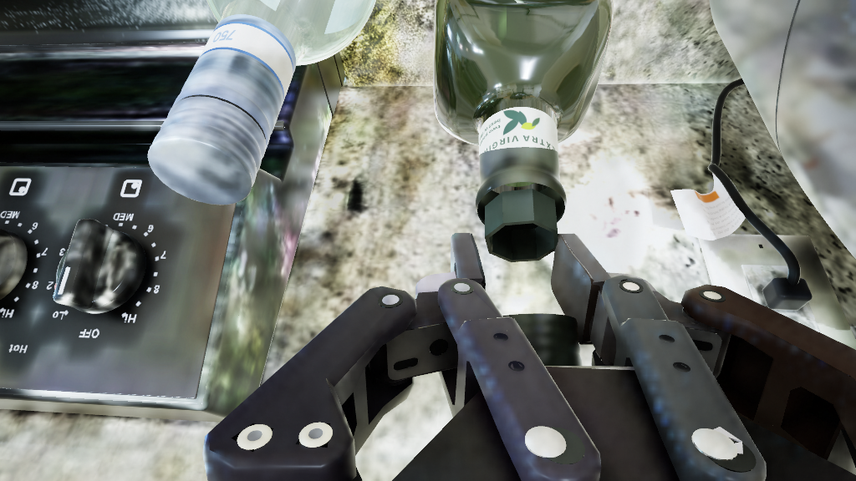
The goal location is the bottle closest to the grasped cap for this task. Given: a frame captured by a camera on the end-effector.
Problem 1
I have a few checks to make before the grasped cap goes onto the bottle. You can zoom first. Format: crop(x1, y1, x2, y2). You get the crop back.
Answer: crop(440, 180, 670, 410)
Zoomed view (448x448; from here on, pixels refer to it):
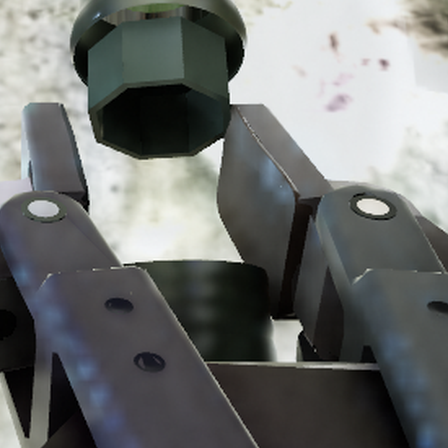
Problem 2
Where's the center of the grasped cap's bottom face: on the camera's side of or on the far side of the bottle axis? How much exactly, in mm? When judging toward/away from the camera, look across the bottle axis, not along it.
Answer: Far side, 0.2 mm
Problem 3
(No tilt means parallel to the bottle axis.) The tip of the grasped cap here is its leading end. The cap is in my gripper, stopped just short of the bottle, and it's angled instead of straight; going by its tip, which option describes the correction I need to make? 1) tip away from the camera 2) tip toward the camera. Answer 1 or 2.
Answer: 1
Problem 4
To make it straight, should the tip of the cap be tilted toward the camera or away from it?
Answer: The tip should be tilted 15° away from the camera.
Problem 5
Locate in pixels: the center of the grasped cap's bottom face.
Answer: [165, 278]
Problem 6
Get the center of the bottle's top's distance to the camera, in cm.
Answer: 17.1 cm
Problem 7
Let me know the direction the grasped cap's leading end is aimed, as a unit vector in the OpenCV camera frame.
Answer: [-0.01, -0.94, 0.34]
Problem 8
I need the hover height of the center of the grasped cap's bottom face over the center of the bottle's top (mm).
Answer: 29.8 mm
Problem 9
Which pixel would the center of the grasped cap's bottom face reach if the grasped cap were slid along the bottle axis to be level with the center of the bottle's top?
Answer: [159, 122]
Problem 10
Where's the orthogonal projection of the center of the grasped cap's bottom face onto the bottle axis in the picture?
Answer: [166, 278]
